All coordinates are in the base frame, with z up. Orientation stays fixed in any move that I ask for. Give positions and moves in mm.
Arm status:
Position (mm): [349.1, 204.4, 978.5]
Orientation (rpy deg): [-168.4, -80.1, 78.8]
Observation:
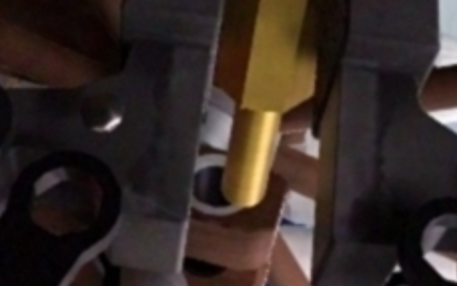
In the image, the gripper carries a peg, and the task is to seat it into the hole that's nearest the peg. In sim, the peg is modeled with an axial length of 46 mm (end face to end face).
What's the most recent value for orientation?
[-168.4, -80.1, 78.8]
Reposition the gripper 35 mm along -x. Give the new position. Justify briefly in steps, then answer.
Now at [349.1, 204.4, 978.5]
Move by [-35.0, 0.0, 0.0]
x: 349.1 - 35.0 = 314.1
y: 204.4 + 0.0 = 204.4
z: 978.5 + 0.0 = 978.5
Answer: [314.1, 204.4, 978.5]
